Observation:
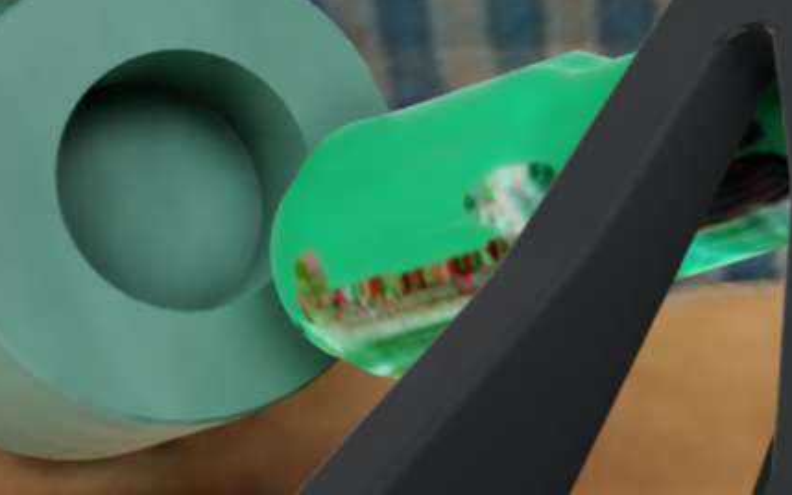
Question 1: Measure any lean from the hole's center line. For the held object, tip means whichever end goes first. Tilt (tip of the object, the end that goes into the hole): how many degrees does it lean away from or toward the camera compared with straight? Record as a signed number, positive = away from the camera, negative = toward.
-12°
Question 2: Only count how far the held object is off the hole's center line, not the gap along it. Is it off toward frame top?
No
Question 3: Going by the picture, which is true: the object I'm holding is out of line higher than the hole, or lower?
lower
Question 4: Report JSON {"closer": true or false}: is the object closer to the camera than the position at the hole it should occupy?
{"closer": false}
